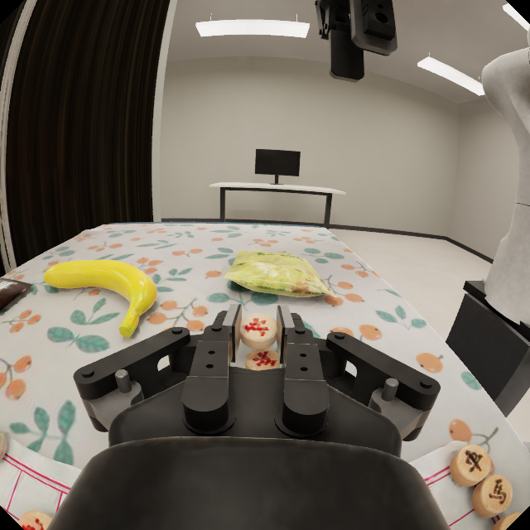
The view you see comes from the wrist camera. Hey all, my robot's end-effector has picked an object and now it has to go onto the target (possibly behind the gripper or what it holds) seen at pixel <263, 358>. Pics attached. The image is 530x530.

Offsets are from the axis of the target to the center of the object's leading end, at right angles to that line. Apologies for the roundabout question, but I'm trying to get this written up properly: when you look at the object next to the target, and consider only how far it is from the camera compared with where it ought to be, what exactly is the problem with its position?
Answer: It's too far from the camera
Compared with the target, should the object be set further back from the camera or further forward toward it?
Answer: Further forward
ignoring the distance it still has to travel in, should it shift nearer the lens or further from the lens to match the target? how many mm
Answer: nearer the lens, 5 mm
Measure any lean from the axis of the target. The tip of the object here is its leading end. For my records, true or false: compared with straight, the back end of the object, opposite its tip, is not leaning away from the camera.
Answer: True
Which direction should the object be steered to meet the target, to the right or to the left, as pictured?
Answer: It should be steered to the right.
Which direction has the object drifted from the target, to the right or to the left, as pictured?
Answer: It has drifted to the left.
